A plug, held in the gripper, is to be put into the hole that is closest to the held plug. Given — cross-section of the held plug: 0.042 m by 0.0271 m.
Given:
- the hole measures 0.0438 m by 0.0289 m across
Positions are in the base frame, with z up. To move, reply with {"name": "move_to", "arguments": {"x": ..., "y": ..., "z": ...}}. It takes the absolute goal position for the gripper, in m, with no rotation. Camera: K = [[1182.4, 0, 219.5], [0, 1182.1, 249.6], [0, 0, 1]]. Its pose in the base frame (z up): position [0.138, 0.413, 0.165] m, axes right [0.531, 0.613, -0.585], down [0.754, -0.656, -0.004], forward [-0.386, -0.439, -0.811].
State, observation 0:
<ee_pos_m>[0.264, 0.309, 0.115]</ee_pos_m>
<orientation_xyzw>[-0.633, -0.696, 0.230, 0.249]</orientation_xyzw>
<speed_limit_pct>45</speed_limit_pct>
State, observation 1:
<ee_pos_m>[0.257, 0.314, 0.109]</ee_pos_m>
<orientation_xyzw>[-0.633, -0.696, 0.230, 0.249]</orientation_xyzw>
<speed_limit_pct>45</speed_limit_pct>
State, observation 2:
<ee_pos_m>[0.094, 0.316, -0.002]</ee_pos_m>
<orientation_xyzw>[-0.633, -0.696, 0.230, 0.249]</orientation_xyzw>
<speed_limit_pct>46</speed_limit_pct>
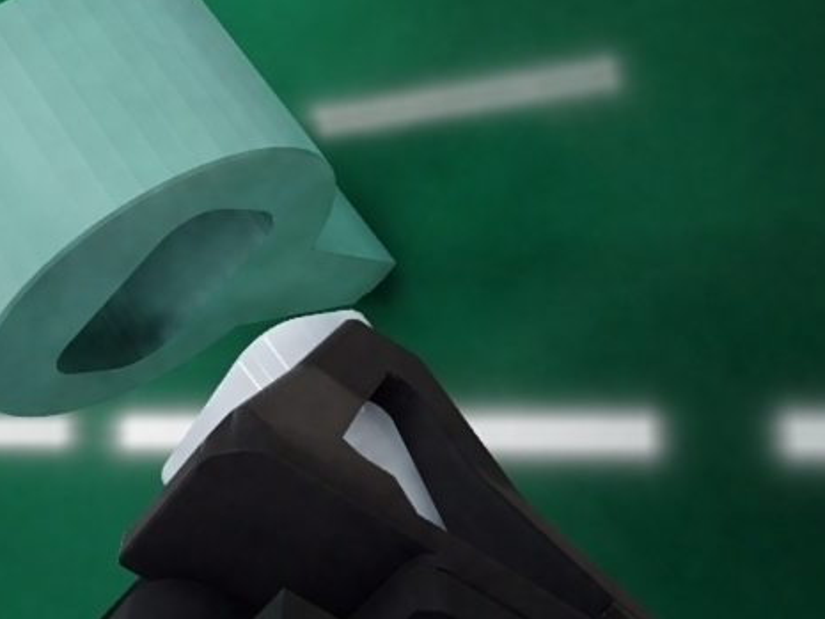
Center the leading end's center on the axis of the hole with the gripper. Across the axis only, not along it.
{"name": "move_to", "arguments": {"x": 0.094, "y": 0.313, "z": -0.001}}
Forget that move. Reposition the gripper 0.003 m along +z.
{"name": "move_to", "arguments": {"x": 0.094, "y": 0.316, "z": 0.001}}
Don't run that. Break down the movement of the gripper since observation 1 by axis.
[-0.163, 0.002, -0.111]
